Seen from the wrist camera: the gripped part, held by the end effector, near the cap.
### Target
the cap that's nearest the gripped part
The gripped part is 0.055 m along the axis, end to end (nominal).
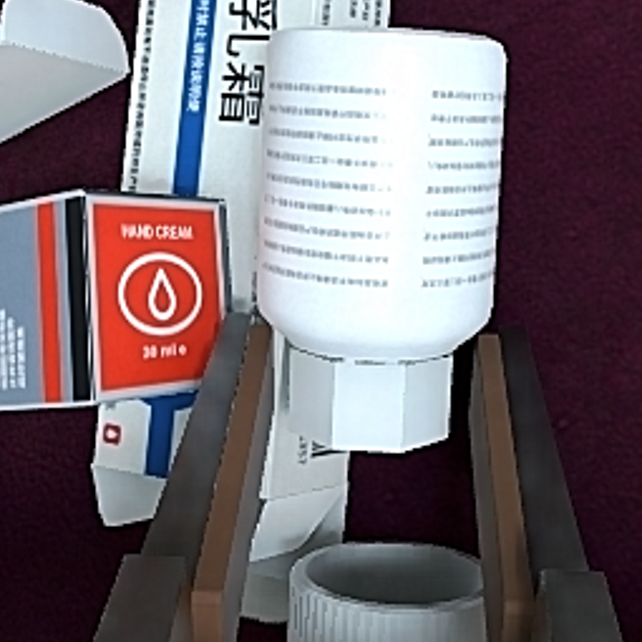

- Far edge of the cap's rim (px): (396, 543)
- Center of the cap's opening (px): (396, 571)
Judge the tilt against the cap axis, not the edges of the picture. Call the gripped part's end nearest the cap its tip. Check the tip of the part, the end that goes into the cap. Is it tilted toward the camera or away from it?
Away from it
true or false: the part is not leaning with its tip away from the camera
false
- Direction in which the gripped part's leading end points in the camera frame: [-0.05, 1.00, 0.07]
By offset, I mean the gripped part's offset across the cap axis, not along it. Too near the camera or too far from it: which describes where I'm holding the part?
Too far from it.
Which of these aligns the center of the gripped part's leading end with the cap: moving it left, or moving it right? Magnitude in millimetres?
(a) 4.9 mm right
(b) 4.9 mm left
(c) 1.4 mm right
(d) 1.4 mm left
a
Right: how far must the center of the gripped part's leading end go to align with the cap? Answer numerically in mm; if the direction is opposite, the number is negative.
4.9
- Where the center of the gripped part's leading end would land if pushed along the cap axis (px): (361, 565)
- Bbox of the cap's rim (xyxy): [305, 543, 486, 605]
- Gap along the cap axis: 19.7 mm
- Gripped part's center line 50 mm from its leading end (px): (386, 72)
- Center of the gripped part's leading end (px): (368, 423)
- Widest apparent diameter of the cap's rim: 182 px
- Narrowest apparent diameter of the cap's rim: 60 px
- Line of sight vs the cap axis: 72.0 deg
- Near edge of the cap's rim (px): (396, 604)
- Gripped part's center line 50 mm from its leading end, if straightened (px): (385, 75)
